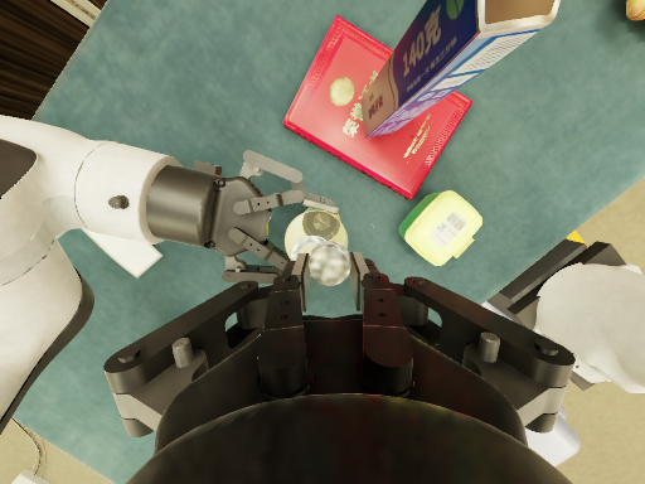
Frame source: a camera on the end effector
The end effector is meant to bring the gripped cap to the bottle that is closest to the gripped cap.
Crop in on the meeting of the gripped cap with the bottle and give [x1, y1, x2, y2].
[250, 210, 380, 340]
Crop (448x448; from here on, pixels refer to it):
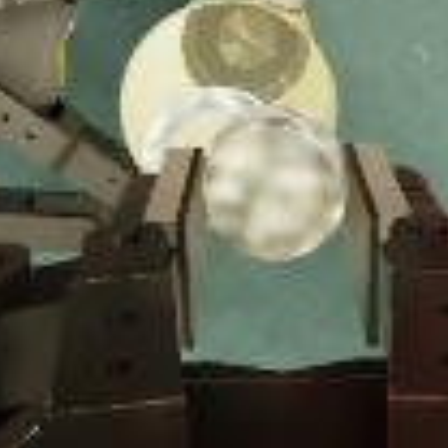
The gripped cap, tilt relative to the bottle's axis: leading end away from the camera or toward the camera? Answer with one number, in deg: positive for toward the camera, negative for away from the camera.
-2
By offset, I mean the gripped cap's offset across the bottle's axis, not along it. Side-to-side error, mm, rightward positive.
12.8 mm
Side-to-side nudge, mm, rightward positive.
-12.8 mm
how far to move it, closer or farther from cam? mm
farther, 3.8 mm
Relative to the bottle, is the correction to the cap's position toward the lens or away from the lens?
Away from the lens
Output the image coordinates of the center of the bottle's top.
(211,172)
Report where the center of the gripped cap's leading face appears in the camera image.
(274,173)
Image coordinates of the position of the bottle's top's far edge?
(206,228)
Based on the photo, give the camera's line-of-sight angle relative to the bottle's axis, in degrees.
17 deg
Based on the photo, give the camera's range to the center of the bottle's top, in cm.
17.4 cm
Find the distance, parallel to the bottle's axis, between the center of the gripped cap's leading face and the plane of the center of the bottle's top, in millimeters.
Hard to tell from this far: probably 2 to 20 mm. A closer look would help.
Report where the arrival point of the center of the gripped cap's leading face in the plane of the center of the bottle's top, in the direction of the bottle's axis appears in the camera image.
(274,161)
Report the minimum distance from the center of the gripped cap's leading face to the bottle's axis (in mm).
13.4 mm
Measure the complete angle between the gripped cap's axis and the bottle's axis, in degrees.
2 deg
